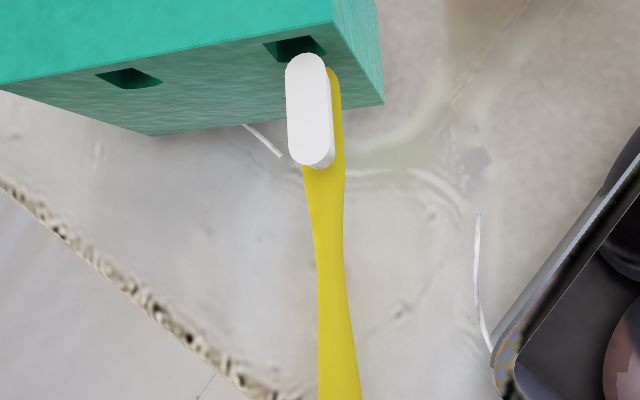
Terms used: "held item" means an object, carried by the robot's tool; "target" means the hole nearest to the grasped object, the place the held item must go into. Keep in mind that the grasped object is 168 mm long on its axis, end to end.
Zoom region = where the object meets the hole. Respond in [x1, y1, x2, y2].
[210, 0, 490, 280]
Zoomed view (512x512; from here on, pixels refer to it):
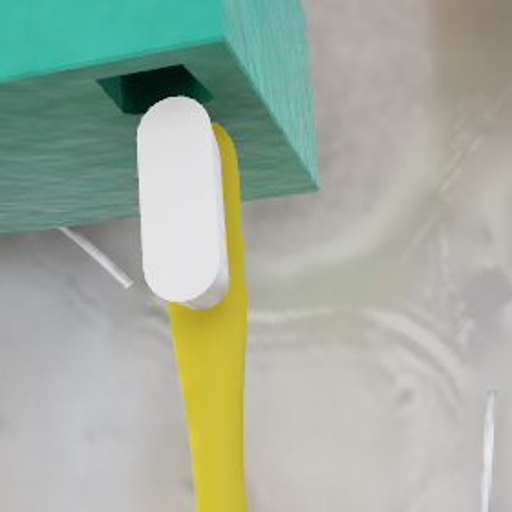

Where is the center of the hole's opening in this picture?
(156, 92)

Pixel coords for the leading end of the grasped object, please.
(185, 113)

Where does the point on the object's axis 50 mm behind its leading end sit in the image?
(207, 454)

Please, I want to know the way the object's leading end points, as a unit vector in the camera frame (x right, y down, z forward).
[-0.06, -0.98, 0.21]

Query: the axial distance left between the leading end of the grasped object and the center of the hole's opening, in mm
2.8 mm

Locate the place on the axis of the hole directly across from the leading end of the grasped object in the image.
(158, 111)

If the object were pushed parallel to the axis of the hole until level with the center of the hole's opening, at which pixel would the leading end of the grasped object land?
(184, 94)

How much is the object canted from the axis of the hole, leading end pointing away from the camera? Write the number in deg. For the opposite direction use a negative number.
7

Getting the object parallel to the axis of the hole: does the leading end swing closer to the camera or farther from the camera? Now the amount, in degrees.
Closer, 7 degrees

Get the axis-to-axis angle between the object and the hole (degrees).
7 degrees
